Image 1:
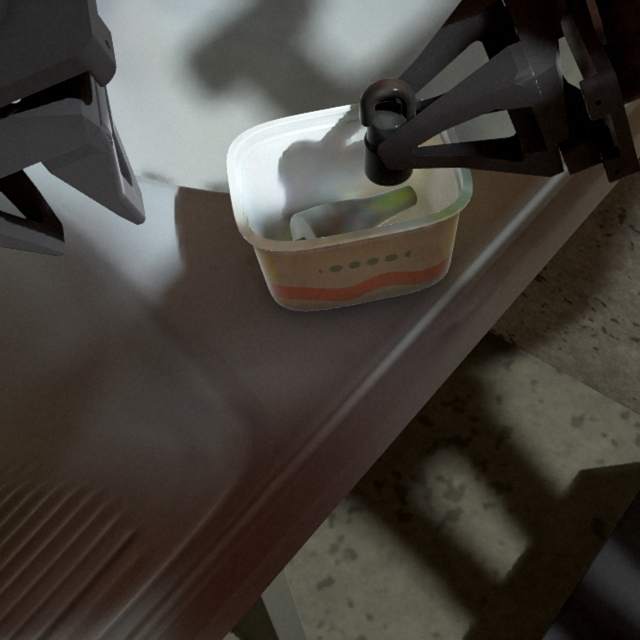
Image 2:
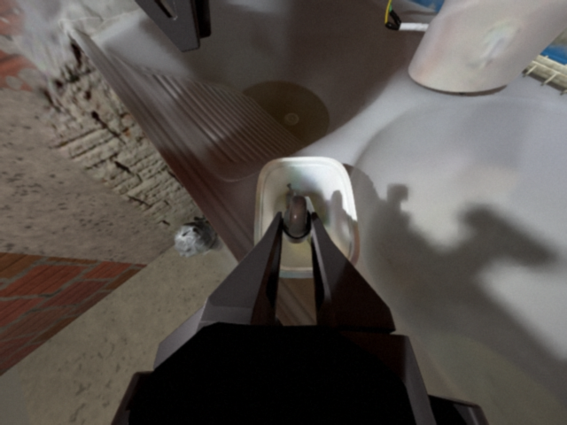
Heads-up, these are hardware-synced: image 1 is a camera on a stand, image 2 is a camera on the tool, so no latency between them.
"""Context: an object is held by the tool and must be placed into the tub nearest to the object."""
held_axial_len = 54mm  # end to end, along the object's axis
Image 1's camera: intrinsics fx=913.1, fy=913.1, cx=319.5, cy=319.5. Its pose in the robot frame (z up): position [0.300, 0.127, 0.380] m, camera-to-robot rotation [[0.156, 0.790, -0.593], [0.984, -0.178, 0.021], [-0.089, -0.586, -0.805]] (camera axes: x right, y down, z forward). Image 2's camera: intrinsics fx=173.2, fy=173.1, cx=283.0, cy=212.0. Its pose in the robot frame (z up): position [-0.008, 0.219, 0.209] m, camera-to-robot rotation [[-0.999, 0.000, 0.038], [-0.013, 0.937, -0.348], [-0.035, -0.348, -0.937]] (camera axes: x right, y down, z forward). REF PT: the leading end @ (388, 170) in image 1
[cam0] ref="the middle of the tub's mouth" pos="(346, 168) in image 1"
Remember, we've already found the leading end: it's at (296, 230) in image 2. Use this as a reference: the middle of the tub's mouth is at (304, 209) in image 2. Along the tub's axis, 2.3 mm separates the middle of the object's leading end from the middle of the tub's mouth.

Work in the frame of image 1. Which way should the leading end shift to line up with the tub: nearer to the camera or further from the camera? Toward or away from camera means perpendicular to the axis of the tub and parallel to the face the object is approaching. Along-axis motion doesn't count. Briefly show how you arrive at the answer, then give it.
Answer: Image 1: leading end at (388, 170), tub at (346, 168)
Image 2: leading end at (296, 230), tub at (304, 209)
Let g be the gap along the axis, d the offset away from image 1's camera, and s the offset to the right in image 1
s ≈ 20.6 mm
In image 1 it looks -2.6 mm out along the axis: 0.71 g + 0.7 d - 0.02 s = -2.6
In image 2 it looks -3.5 mm across the axis (right is positive): 1.0 d + 0.09 s = -3.5
Solving: g = 2.2 mm, d = -5.4 mm
Final answer: Further
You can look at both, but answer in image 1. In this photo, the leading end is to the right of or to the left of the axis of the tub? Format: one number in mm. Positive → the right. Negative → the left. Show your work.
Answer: Leading end at (388, 170), tub at (346, 168)
Gap along the axis ≈ 2.3 mm
Pushed straight in, it lands at (388, 173)
Its miss has a component of 42.5 px to the right
Scale that way ≈ 2.06 px/mm
Offset = 42.5 / 2.06 = 20.6 mm
Final answer: 20.6
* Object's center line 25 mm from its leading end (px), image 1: (388, 131)
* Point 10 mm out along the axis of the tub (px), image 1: (344, 153)
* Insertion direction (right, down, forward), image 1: [0.09, 0.59, 0.81]
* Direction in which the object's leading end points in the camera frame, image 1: [0.07, 0.58, 0.81]
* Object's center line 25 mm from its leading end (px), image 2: (296, 221)
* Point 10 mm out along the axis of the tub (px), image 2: (305, 205)
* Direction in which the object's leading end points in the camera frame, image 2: [0.04, 0.33, 0.94]
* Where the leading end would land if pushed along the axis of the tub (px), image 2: (295, 230)
